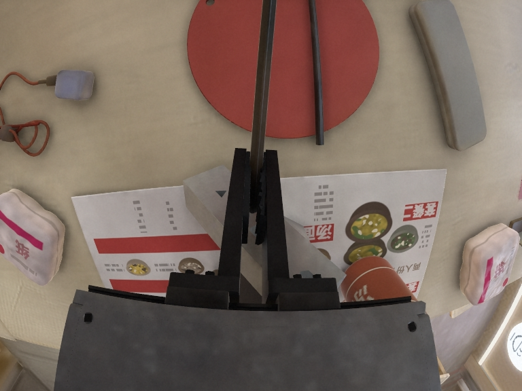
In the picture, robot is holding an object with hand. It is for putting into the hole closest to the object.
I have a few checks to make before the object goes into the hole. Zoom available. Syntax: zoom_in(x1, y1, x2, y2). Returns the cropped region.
zoom_in(210, 170, 310, 270)
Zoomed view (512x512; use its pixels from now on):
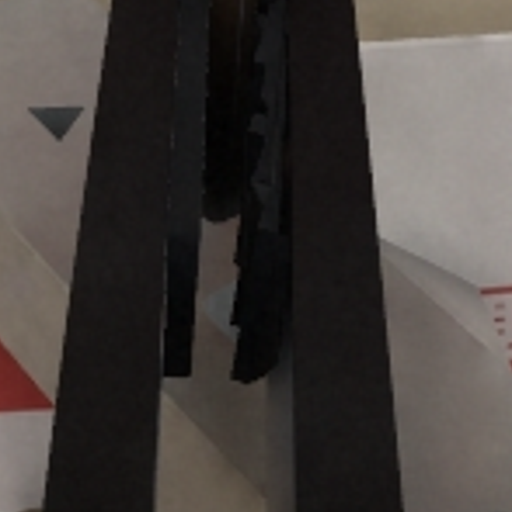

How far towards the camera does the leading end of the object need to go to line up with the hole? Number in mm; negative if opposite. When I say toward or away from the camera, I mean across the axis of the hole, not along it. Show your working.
Leading end at [218, 204], hole at [250, 310]
Gap along the axis ≈ 14.8 mm
Pushed straight in, it lands at [210, 287]
Its miss has a component of 18.4 px farther from the camera
Scale that way ≈ 6.02 px/mm
Offset = 18.4 / 6.02 = 3.1 mm
=> +3.1

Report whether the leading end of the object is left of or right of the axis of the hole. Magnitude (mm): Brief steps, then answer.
Leading end at [218, 204], hole at [250, 310]
Gap along the axis ≈ 14.8 mm
Pushed straight in, it lands at [210, 287]
Its miss has a component of 42.4 px left
Scale that way ≈ 8.05 px/mm
Offset = 42.4 / 8.05 = 5.3 mm
=> Left, 5.3 mm

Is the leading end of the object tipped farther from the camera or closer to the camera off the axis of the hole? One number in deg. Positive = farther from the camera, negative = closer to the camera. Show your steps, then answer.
If it were straight, the object would be seen about 45° from end-on
It's seen about 52° from end-on
Its rear end leans 52 - 45 = 7° farther from the camera, so its leading end points closer to the camera
=> -7
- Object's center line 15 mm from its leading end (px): [226, 98]
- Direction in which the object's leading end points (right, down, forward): [-0.08, 0.82, 0.56]
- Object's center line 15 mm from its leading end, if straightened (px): [228, 109]
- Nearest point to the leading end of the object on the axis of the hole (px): [261, 228]
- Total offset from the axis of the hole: 6.1 mm
